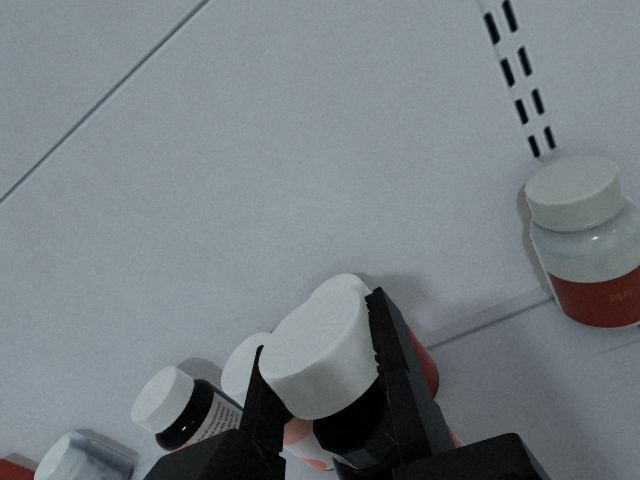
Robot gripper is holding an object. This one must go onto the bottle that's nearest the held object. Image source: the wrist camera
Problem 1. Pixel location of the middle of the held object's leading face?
(335, 363)

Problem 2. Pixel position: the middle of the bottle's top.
(348, 406)

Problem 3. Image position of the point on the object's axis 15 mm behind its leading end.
(313, 335)

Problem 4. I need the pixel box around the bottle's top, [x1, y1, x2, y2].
[312, 366, 387, 454]

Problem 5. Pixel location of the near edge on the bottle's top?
(376, 434)

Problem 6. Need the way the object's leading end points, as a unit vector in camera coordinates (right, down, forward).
[0.56, 0.79, 0.25]

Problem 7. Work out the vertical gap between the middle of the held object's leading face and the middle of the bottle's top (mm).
38 mm

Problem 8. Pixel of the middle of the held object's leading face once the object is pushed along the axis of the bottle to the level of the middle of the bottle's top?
(382, 409)

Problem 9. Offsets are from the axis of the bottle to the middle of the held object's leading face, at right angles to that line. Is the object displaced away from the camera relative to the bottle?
No

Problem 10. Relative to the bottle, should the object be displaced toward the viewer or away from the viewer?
Away from the viewer

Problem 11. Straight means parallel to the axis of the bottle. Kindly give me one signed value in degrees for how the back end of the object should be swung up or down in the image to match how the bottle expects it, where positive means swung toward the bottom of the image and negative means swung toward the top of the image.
+7°

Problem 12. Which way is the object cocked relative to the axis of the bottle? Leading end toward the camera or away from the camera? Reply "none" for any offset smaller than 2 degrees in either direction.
toward
